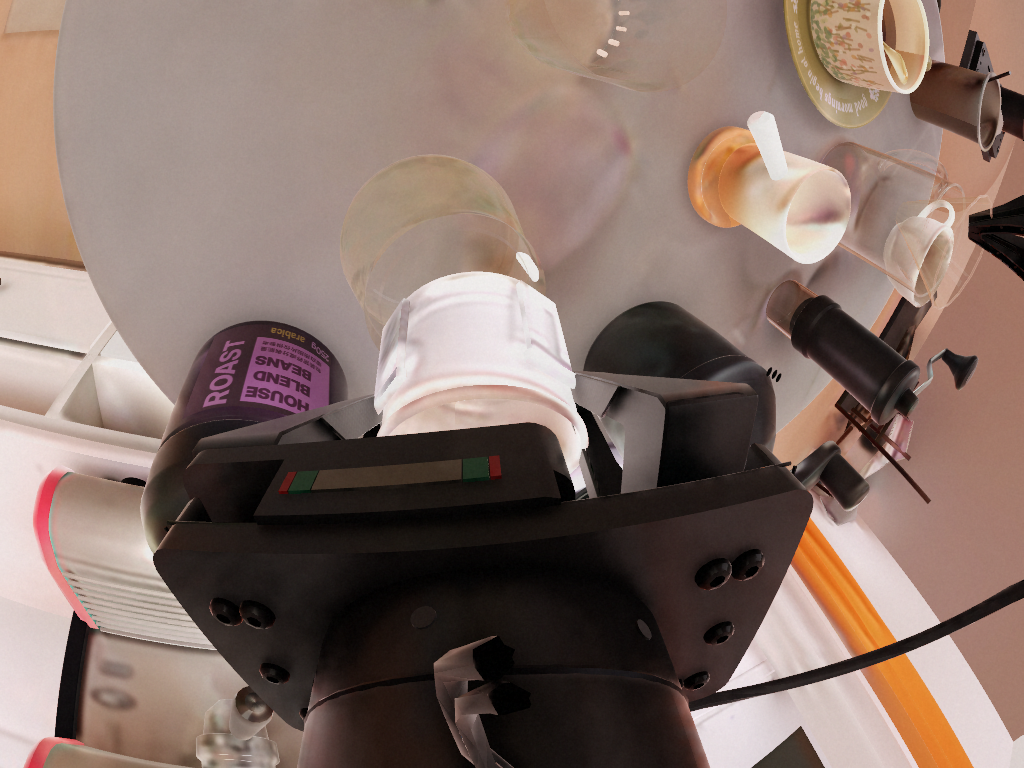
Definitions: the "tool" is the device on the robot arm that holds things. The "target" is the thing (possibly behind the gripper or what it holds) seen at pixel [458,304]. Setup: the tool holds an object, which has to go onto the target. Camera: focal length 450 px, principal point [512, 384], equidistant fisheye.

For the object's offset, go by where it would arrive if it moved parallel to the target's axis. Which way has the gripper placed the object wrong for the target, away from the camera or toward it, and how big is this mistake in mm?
Away from the camera, 10.5 mm.

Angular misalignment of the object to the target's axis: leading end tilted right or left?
right

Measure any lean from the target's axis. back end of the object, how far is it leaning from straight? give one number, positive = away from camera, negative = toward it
+8°

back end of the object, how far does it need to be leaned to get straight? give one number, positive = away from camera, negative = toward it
-8°
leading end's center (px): [474, 337]
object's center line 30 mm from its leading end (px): [478, 401]
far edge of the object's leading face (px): [499, 386]
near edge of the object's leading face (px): [441, 276]
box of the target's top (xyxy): [363, 214, 545, 380]
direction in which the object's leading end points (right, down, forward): [-0.10, -0.77, 0.63]
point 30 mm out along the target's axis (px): [476, 345]
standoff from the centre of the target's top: 10.1 mm
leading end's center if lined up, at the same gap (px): [463, 316]
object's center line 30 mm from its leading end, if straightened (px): [496, 384]
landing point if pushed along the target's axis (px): [468, 324]
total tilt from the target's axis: 17 degrees
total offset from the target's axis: 10.5 mm
